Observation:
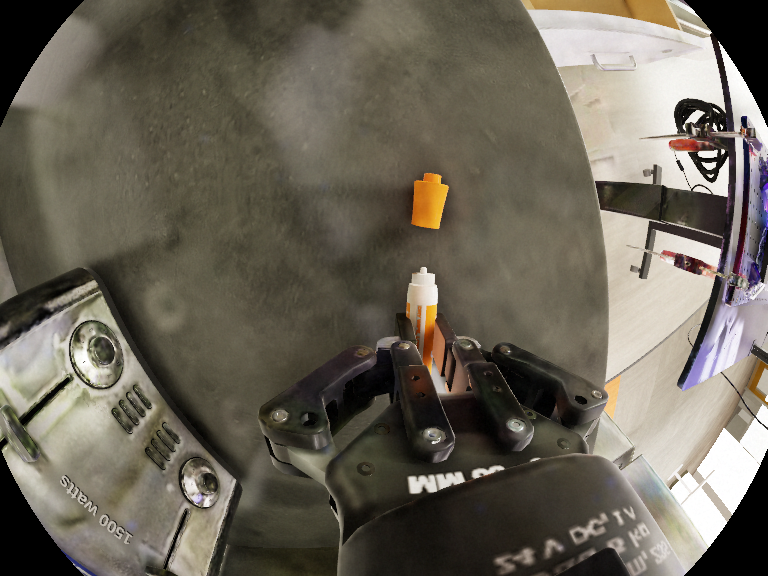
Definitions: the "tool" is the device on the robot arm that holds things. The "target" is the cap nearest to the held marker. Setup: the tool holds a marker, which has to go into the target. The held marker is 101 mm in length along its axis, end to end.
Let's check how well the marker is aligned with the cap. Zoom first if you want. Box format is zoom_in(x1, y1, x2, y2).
zoom_in(360, 200, 540, 380)
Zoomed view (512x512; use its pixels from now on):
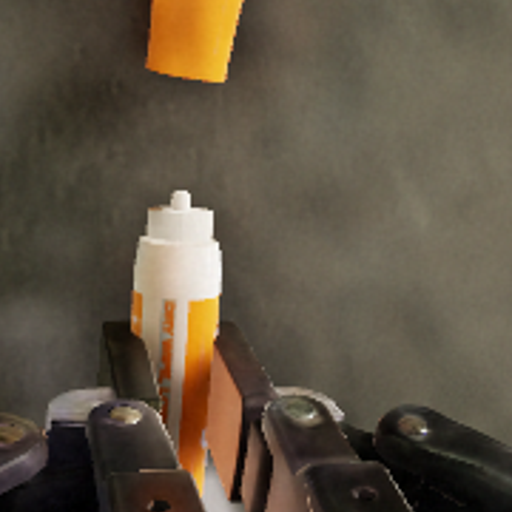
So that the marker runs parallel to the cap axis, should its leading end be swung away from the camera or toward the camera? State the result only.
toward
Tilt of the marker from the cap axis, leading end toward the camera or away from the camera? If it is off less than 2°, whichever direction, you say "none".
away
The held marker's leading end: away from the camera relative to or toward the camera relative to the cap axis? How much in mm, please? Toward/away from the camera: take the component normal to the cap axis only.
Unclear from this view: probably between 20.0 mm toward and 5.0 mm away. A closer look or another angle would help.
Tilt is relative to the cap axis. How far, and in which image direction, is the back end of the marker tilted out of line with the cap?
7° to the right
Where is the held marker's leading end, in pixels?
(181, 190)
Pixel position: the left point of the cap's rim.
(149, 67)
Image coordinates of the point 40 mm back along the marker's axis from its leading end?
(169, 386)
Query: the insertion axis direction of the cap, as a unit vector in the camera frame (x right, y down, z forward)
[0.13, -0.94, -0.32]
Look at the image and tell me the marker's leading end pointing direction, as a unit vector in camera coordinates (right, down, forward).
[0.04, -0.99, -0.15]
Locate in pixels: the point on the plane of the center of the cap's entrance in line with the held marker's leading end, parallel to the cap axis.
(200, 77)
